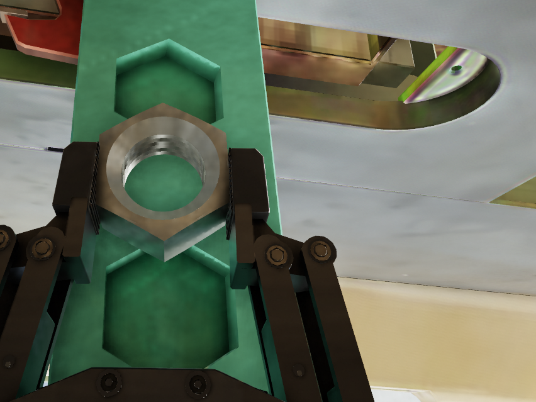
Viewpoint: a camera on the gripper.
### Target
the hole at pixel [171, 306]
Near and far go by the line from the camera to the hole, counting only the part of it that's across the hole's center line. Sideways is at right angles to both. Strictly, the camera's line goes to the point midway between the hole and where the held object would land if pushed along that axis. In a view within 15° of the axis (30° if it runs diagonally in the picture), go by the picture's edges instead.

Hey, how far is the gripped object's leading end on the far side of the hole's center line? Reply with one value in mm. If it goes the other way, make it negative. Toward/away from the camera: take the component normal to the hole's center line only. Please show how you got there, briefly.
Leading end at (163, 194), hole at (171, 306)
Gap along the axis ≈ 17.6 mm
Pushed straight in, it lands at (156, 215)
Its miss has a component of 72.8 px further from the camera
Scale that way ≈ 3.37 px/mm
Offset = 72.8 / 3.37 = 21.6 mm
So: 21.6
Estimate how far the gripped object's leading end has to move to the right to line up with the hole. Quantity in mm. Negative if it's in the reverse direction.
16.3
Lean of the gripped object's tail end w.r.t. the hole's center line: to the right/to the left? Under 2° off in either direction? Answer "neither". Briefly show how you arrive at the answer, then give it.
Leading end at (163, 194)
10 mm back along its center line: (163, 180)
If it were straight, that would be at (168, 181)
The difference has a component of 5.2 px to the left
At about 3.77 px/mm, that's 5.2 / 3.77 = 1.4 mm
Its tail end leans asin(1.4 / 10) = 8° that way, so its leading end points to the right
So: Left
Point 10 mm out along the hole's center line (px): (176, 299)
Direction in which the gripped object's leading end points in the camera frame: [-0.03, 0.53, 0.84]
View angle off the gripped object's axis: 22°
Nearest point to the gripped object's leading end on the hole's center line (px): (181, 293)
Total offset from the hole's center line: 27.0 mm
